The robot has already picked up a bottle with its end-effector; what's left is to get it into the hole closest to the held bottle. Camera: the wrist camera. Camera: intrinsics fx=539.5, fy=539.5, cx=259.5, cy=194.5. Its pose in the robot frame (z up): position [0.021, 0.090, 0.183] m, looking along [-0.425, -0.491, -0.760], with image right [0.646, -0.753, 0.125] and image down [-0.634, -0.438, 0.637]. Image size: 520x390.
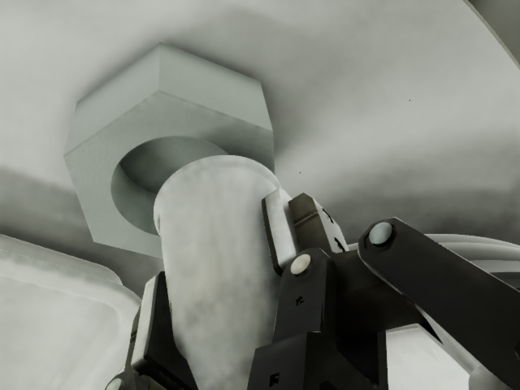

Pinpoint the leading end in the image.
(219, 207)
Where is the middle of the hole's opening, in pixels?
(178, 190)
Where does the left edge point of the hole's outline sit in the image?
(111, 194)
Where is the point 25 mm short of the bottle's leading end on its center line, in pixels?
(231, 259)
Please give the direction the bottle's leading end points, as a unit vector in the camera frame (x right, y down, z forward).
[-0.21, -0.62, 0.75]
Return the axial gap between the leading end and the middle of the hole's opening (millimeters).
10.2
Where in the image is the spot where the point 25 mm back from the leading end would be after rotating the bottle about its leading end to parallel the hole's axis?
(224, 261)
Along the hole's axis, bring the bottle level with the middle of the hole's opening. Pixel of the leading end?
(217, 188)
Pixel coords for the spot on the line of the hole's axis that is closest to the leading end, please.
(178, 209)
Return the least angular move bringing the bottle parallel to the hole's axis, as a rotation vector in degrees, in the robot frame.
[-3, -3, 0]
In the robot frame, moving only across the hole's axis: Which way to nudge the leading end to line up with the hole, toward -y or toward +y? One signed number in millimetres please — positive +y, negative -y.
10.5
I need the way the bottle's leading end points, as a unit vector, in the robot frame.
[-0.06, 0.06, -1.00]
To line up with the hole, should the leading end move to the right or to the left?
Left
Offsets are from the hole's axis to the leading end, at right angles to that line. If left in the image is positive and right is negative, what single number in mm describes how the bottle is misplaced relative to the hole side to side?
-13.6 mm
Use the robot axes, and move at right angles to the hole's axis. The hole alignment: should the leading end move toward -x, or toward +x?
-x
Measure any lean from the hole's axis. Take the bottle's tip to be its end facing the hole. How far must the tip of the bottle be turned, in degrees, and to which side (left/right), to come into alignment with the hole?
5 degrees, right
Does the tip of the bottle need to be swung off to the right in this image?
Yes.
